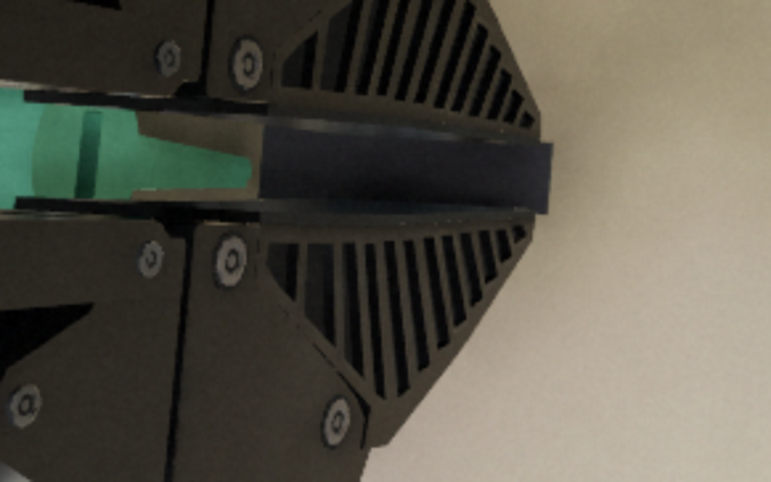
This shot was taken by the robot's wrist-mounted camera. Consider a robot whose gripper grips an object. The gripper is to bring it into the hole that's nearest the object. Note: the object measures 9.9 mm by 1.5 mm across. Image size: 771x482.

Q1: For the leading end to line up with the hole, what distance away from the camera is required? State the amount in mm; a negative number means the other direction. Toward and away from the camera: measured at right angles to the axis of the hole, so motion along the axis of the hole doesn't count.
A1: 0.5
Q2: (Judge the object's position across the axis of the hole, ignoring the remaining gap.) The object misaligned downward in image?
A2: No
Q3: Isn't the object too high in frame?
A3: Yes
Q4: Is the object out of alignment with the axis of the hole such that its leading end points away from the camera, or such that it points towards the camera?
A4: Towards
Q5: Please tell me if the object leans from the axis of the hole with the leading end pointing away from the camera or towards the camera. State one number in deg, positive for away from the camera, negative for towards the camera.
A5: -6
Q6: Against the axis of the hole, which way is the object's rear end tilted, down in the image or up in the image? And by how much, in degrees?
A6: 0°
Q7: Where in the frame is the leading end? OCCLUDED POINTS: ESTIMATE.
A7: (262, 161)
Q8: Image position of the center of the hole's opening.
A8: (88, 157)
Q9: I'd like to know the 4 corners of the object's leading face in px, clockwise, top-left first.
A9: (263, 124), (267, 125), (261, 198), (257, 198)
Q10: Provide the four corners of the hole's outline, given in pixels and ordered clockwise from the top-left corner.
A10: (83, 108), (103, 111), (93, 205), (73, 204)
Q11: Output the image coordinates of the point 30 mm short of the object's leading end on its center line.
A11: (491, 175)
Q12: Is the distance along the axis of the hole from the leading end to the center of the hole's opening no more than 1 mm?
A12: No
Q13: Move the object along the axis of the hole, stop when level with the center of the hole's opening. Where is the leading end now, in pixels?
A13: (86, 152)
